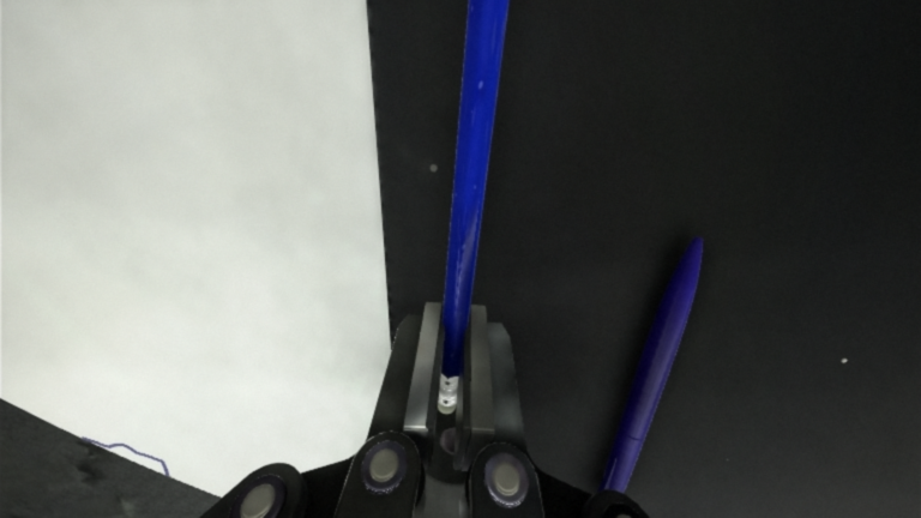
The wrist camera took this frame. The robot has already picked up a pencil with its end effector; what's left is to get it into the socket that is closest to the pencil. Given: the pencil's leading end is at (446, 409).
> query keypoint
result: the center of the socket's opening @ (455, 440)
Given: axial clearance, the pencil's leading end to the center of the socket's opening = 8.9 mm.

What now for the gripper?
Swing the pencil's rear end 6° away from the camera, pivoting on its leading end. Move the pencil 3.6 mm right and 3.3 mm towards the camera. Then guide it straight in.
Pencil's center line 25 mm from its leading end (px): (452, 348)
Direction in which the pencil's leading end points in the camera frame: [-0.09, 0.91, 0.41]
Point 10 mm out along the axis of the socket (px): (457, 416)
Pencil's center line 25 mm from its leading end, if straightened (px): (451, 342)
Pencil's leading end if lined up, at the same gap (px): (456, 419)
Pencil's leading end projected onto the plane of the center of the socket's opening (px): (444, 430)
